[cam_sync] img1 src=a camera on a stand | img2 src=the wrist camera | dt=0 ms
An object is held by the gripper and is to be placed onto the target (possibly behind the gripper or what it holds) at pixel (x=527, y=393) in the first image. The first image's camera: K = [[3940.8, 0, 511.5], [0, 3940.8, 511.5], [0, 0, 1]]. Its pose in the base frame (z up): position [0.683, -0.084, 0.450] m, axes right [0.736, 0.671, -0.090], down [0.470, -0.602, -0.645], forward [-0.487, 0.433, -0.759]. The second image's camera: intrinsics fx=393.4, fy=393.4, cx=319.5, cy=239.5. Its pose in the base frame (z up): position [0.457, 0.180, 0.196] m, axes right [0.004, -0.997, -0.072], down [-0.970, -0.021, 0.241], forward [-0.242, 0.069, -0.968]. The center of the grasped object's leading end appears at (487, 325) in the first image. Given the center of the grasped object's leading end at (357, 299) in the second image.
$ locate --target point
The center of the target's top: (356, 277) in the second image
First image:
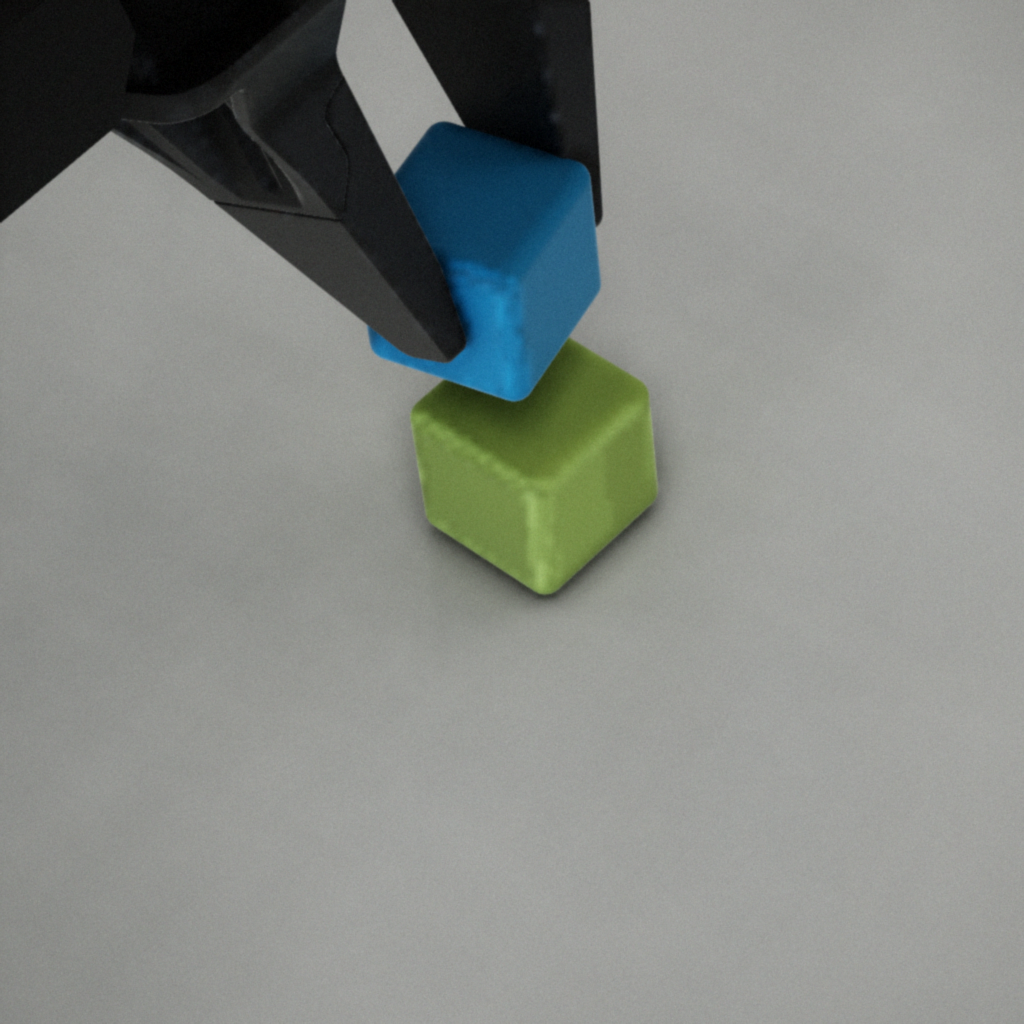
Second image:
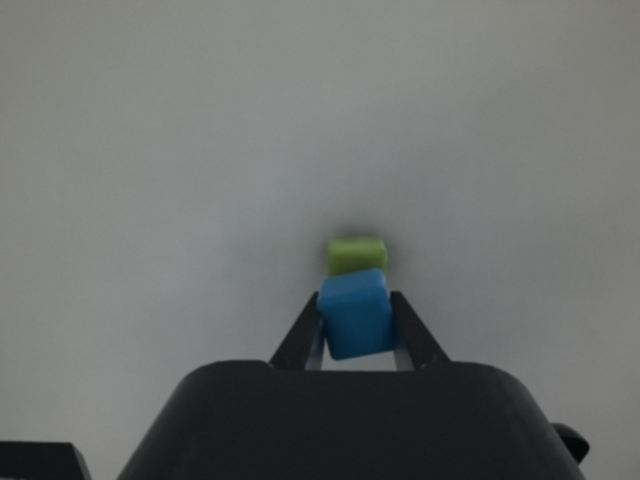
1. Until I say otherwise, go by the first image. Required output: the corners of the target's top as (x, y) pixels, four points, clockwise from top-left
(405, 406), (523, 304), (649, 381), (532, 486)

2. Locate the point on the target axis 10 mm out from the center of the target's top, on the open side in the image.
(521, 347)

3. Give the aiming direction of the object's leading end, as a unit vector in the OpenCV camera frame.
[0.09, 0.65, 0.75]

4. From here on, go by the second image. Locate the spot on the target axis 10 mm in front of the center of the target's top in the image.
(357, 284)

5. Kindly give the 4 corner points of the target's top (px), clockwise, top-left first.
(328, 250), (386, 251), (383, 303), (328, 301)

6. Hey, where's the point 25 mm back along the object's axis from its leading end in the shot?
(357, 325)

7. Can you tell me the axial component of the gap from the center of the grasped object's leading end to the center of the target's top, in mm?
10.6 mm

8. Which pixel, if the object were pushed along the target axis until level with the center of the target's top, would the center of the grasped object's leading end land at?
(356, 290)

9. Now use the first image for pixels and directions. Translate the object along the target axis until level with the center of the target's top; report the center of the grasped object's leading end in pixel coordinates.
(494, 374)

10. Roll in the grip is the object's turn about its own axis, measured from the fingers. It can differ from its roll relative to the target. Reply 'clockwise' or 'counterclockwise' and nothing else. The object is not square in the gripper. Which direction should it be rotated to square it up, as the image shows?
clockwise

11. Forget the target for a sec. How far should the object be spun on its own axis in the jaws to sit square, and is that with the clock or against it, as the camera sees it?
11.9 degrees with the clock

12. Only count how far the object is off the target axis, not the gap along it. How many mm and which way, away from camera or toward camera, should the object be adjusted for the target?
4.6 mm toward the camera.

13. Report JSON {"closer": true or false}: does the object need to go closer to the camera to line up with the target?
{"closer": true}

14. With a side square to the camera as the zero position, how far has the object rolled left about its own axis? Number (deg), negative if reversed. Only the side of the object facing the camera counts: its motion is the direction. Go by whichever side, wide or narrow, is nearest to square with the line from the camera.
33.7

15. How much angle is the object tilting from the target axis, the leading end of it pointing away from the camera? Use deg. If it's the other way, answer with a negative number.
-0.4

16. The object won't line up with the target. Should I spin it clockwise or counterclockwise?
Spin it 14.4° clockwise.

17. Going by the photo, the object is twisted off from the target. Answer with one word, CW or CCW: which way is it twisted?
CCW
